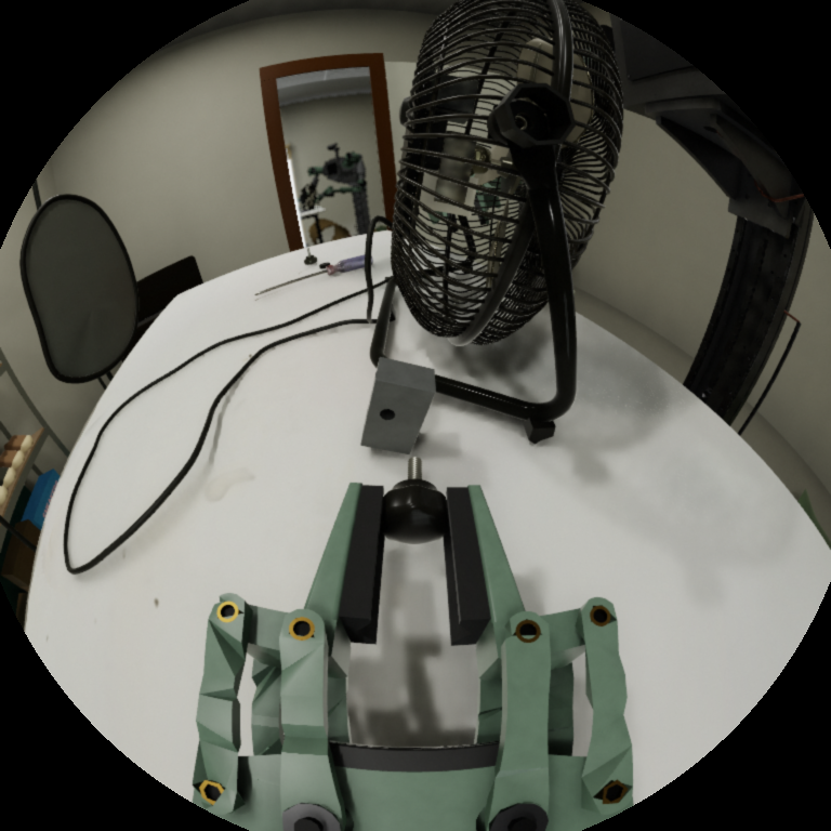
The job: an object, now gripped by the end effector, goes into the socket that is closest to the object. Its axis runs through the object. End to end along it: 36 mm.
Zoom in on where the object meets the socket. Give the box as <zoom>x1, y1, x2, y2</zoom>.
<zoom>280, 360, 460, 540</zoom>
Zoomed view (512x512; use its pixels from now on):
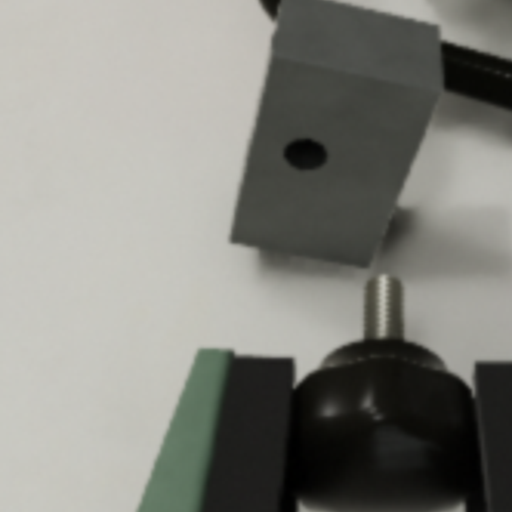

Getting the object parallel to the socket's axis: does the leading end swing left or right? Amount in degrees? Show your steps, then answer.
Leading end at (384, 288)
30 mm back along its center line: (381, 460)
If it were straight, that would be at (381, 472)
The difference has a component of 1.8 px left
At about 7.93 px/mm, that's 1.8 / 7.93 = 0.2 mm
Its tail end leans asin(0.2 / 30) = 0° that way
Answer: 0 deg

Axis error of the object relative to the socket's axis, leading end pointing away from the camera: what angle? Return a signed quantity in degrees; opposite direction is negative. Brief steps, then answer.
If it were straight, the object would be seen about 52° from end-on
It's seen about 46° from end-on
Its tail end leans 52 - 46 = 6° towards the camera, so its leading end points away from the camera
Answer: 6

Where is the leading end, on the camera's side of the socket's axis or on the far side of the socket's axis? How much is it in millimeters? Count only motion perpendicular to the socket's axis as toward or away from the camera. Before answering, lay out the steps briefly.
Leading end at (384, 288), socket at (305, 154)
Gap along the axis ≈ 31.3 mm
Pushed straight in, it lands at (385, 145)
Its miss has a component of 14.6 px towards the camera
Scale that way ≈ 4.22 px/mm
Offset = 14.6 / 4.22 = 3.5 mm
Answer: camera's side, 3.5 mm
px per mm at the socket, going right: 5.7
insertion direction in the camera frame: [0.01, -0.69, 0.73]
